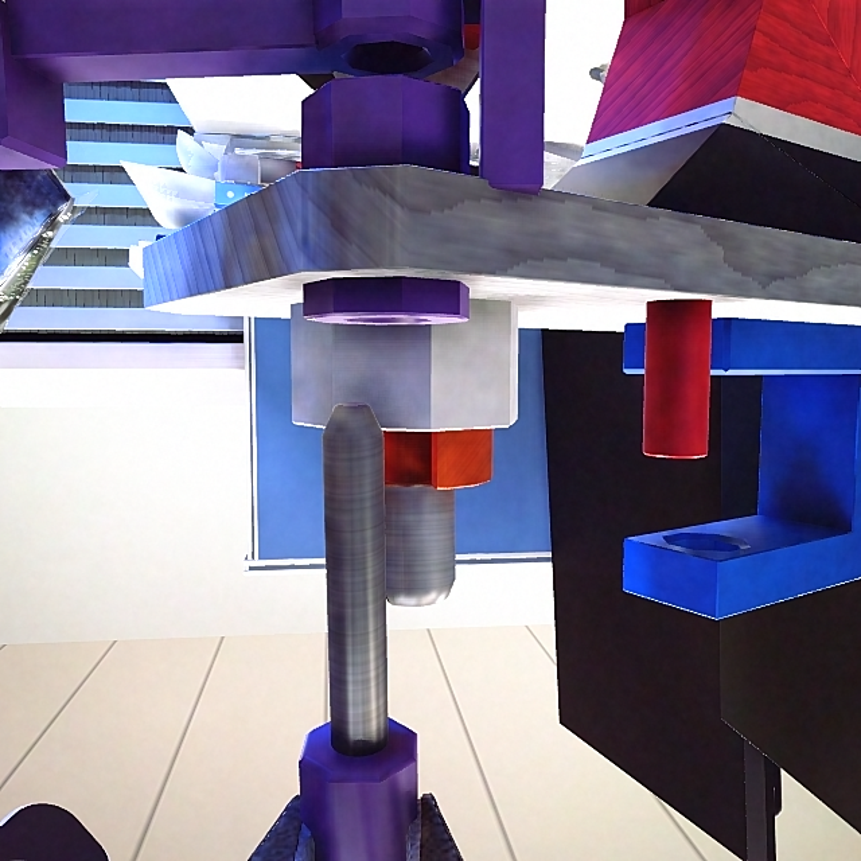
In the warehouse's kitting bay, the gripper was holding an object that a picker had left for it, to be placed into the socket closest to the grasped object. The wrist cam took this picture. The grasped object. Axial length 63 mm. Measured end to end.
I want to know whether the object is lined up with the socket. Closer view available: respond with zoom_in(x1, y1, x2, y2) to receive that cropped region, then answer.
zoom_in(30, 140, 550, 660)
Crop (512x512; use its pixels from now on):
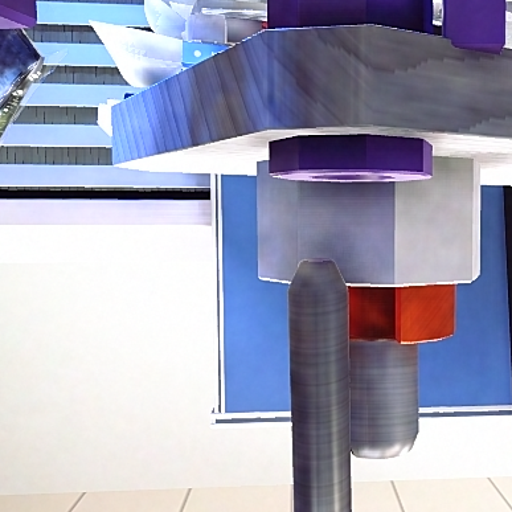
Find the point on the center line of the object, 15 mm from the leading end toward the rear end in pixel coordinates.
[320, 385]
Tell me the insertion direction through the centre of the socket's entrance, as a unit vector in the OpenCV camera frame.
[0.00, -1.00, -0.08]
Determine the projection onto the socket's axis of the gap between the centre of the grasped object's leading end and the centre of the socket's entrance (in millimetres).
9.6
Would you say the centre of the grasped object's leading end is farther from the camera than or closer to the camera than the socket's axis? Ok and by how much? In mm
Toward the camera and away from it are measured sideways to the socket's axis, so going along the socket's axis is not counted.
Hard to tell from this view: somewhere between 6.0 mm closer and 5.0 mm farther. I'd look again from closer, or from another side.
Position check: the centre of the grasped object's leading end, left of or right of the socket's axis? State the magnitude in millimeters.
4.1 mm left
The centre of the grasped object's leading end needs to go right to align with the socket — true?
yes
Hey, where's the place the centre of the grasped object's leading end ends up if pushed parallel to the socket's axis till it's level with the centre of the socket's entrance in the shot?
[316, 175]
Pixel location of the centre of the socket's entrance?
[352, 177]
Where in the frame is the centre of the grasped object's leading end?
[317, 259]
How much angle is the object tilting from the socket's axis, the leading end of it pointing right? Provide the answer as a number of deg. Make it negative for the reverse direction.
-0.8
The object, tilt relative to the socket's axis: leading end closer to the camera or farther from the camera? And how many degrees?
5.2° closer
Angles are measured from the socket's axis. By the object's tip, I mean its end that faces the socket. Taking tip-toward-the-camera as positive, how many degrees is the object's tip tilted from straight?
5.2 degrees
